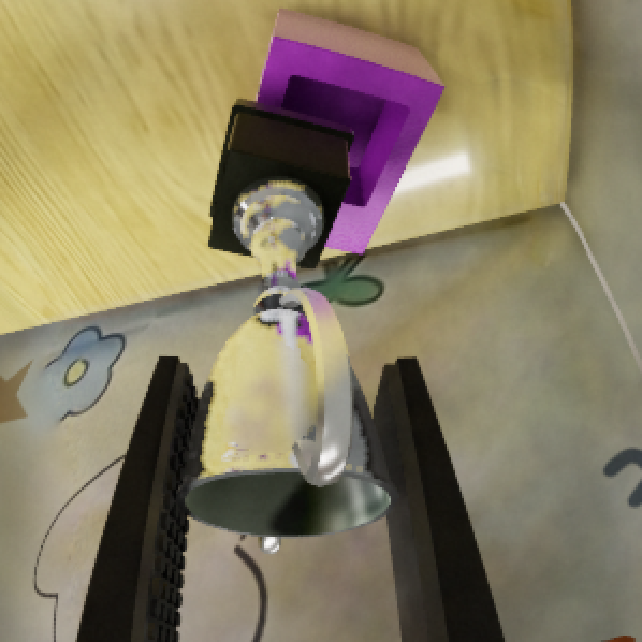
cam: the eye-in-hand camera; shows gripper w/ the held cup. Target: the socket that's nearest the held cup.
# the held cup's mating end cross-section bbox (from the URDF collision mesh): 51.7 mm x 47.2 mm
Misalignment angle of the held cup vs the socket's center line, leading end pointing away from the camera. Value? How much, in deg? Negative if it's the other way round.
6
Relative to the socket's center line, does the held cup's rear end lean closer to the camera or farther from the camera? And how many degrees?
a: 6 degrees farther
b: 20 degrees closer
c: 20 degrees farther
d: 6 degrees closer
d
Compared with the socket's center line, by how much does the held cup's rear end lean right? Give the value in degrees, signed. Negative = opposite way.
1
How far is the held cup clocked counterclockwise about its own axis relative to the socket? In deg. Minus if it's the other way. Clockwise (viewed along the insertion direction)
-1
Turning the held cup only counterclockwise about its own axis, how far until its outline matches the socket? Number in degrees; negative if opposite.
1
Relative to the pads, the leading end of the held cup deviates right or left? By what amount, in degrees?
1 degree left
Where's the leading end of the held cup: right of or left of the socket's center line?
Left
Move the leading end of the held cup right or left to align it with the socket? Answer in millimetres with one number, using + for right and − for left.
23
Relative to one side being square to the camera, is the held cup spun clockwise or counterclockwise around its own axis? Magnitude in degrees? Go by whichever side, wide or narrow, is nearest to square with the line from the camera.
12 degrees clockwise
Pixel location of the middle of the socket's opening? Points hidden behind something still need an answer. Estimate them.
[332, 146]
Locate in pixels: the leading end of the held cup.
[277, 168]
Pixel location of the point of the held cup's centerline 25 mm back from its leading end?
[276, 200]
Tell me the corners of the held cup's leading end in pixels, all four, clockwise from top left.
[235, 97], [353, 127], [314, 230], [210, 207]
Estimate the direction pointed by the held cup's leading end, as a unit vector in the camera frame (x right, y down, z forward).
[-0.05, -0.63, 0.78]
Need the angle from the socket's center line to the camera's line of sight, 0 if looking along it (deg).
31
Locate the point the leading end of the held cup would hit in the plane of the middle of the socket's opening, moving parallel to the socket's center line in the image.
[279, 148]
